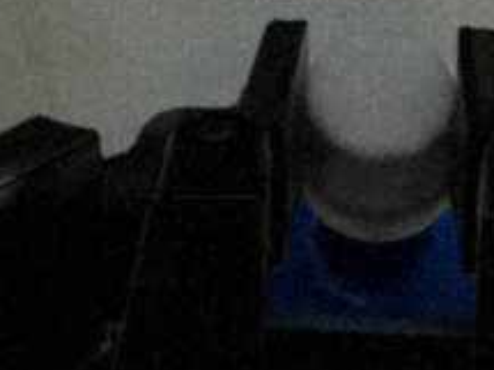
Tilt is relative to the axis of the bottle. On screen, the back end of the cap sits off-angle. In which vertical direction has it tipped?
Up

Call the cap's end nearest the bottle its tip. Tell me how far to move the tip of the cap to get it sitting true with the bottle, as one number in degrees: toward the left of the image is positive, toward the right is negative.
6.2°

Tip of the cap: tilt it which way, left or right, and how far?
6.2° to the left

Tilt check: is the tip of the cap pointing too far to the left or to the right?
right

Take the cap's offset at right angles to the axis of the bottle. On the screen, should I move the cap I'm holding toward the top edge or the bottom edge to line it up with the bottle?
bottom

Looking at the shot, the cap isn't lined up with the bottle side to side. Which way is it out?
Left

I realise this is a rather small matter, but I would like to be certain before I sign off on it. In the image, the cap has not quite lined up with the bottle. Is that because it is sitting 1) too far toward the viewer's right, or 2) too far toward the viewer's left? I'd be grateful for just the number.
2
